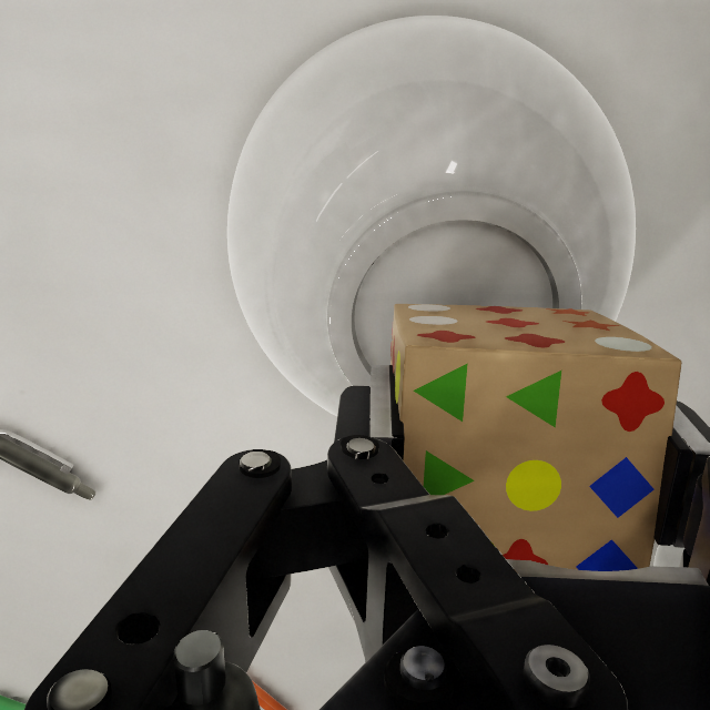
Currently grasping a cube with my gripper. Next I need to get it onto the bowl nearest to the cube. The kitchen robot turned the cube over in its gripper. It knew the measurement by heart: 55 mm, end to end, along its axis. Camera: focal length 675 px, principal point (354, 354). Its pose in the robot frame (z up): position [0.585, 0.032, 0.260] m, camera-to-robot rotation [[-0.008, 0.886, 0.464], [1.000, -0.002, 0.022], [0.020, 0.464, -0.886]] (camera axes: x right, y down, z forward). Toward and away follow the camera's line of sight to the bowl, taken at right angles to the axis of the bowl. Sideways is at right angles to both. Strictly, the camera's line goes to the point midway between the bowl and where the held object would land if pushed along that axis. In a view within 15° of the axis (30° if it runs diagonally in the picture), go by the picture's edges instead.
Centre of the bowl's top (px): (453, 317)
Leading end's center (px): (485, 400)
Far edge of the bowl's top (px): (482, 397)
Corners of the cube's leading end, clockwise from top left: (393, 302), (593, 308), (571, 493), (385, 486)
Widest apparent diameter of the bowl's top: 203 px
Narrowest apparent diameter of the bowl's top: 180 px
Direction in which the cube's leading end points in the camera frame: [0.02, -0.24, 0.97]
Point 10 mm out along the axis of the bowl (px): (458, 332)
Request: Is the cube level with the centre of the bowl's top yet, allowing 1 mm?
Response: No
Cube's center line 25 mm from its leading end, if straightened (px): (504, 454)
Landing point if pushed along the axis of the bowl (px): (472, 365)
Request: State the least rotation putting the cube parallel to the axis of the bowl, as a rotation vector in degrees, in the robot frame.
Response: [-2, 14, 0]
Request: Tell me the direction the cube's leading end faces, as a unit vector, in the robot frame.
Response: [0.24, 0.04, -0.97]
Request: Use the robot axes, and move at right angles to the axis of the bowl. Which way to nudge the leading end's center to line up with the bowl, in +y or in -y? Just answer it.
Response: -y
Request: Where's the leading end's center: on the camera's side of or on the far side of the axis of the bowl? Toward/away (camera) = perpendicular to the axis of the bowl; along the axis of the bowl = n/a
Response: Far side
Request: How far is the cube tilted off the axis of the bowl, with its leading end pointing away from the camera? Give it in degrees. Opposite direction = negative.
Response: +13.6
